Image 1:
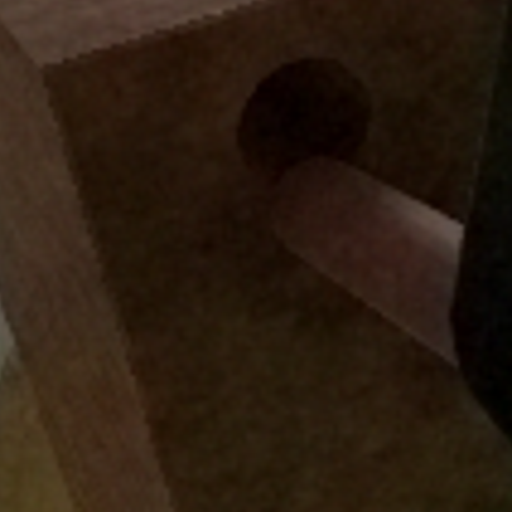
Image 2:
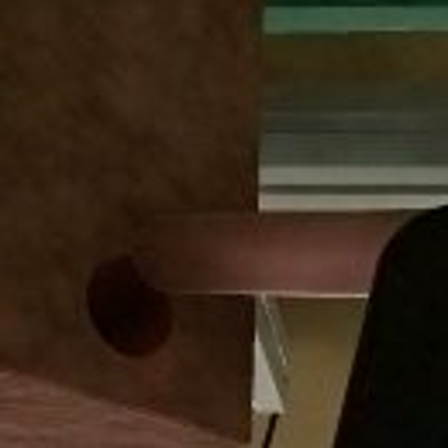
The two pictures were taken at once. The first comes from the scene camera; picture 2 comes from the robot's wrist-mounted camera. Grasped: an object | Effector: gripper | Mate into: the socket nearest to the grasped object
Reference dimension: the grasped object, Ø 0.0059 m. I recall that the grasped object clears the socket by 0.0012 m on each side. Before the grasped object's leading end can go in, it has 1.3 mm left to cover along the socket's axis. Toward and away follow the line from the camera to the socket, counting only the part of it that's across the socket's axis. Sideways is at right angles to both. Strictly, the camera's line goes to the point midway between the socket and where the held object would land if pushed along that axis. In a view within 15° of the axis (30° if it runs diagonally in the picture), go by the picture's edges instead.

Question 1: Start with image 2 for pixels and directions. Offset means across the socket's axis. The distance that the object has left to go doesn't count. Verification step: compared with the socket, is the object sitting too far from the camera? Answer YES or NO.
YES
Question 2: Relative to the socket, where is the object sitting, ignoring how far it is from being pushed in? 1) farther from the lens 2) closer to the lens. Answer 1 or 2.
1
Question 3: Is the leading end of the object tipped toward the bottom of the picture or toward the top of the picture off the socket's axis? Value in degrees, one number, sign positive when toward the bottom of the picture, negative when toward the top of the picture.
-14.2
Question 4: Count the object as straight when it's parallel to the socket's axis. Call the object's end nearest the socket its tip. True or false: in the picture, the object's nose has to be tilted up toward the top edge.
False
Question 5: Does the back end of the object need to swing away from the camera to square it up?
Yes
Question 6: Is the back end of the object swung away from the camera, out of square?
No
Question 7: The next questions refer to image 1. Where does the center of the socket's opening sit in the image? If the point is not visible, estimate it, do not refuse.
(306, 123)
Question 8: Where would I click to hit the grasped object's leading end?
(310, 201)
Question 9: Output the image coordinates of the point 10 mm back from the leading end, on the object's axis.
(378, 242)
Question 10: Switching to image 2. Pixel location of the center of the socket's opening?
(130, 306)
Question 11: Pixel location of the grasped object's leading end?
(154, 254)
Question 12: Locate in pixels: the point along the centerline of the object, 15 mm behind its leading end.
(283, 253)
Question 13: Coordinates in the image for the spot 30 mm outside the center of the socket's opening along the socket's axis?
(416, 188)
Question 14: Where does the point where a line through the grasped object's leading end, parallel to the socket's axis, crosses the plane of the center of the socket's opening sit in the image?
(144, 258)
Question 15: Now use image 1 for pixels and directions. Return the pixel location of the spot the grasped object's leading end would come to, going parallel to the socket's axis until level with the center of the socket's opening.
(300, 191)
